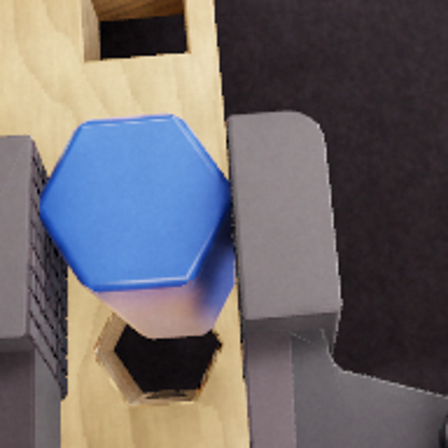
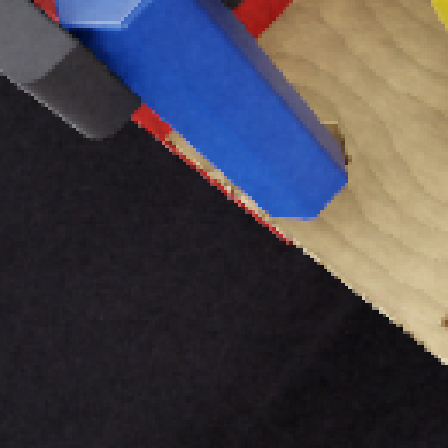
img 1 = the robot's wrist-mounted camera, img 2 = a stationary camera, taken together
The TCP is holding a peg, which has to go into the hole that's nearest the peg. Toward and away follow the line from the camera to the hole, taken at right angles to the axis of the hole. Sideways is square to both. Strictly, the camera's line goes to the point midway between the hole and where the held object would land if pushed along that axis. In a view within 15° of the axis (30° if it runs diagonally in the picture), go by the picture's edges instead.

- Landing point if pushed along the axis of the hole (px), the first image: (175, 284)
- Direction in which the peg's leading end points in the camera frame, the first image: [0.08, 0.39, 0.92]
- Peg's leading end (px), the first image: (173, 282)

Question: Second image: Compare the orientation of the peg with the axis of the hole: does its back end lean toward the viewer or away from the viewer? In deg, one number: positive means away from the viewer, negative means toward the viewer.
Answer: -4

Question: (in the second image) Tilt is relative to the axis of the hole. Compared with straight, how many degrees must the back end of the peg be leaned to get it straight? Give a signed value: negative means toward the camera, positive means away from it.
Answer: +4°
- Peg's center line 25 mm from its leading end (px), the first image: (159, 253)
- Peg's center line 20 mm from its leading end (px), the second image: (247, 119)
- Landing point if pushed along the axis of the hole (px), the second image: (323, 197)
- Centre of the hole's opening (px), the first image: (159, 348)

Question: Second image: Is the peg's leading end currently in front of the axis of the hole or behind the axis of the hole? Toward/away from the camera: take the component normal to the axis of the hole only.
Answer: In front

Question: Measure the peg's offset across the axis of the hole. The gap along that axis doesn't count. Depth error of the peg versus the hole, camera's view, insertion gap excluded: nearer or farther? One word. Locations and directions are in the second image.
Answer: nearer
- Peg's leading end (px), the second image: (304, 178)
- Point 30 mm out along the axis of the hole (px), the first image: (146, 352)
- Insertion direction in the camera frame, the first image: [0.05, 0.32, 0.95]
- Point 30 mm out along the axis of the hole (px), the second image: (206, 66)

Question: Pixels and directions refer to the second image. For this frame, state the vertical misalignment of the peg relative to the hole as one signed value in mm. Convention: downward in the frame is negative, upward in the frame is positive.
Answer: -2.0 mm

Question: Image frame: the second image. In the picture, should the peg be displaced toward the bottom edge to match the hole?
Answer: No
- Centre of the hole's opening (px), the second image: (302, 161)

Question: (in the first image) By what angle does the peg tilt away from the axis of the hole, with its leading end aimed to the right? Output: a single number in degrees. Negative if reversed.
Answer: 2

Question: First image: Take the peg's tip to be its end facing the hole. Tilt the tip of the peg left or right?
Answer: Left

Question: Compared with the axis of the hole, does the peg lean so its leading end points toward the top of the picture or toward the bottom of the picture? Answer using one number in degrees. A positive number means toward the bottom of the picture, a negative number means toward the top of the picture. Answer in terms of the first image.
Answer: 4

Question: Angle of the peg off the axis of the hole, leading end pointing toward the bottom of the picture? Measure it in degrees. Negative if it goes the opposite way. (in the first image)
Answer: 4
